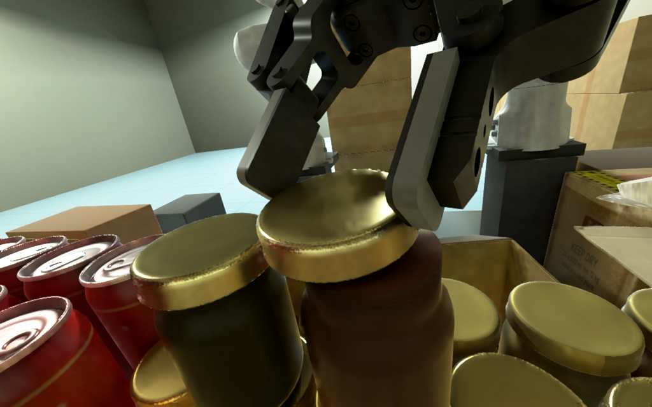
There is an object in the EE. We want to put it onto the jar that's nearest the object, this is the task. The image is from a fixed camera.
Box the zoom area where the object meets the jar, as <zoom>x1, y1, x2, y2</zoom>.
<zoom>230, 117, 520, 407</zoom>
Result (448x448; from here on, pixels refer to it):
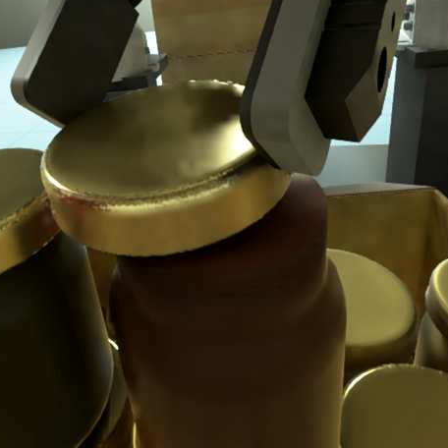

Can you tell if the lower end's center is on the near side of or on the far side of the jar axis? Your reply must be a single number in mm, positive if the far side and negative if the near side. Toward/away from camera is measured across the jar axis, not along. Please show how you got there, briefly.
Lower end at (168, 168), jar at (211, 196)
Gap along the axis ≈ 4.6 mm
Pushed straight on, it lands at (170, 187)
Its miss has a component of 13.5 px to the far side
Scale that way ≈ 2.44 px/mm
Offset = 13.5 / 2.44 = 5.5 mm
Final answer: 5.5

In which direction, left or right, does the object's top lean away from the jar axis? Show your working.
Lower end at (168, 168)
10 mm back along its center line: (158, 127)
If it were straight, that would be at (162, 125)
The difference has a component of 3.6 px left
At about 4.88 px/mm, that's 3.6 / 4.88 = 0.7 mm
Its top leans asin(0.7 / 10) = 4° that way, so its lower end points right
Final answer: left

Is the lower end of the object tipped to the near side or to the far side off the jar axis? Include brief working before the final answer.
If it were straight, the object would be seen about 63° from end-on
It's seen about 58° from end-on
Its top leans 63 - 58 = 5° to the near side, so its lower end points to the far side
Final answer: far side
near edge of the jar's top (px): (228, 272)
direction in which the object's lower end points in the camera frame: [0.22, 0.87, 0.44]
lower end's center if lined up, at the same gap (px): (209, 176)
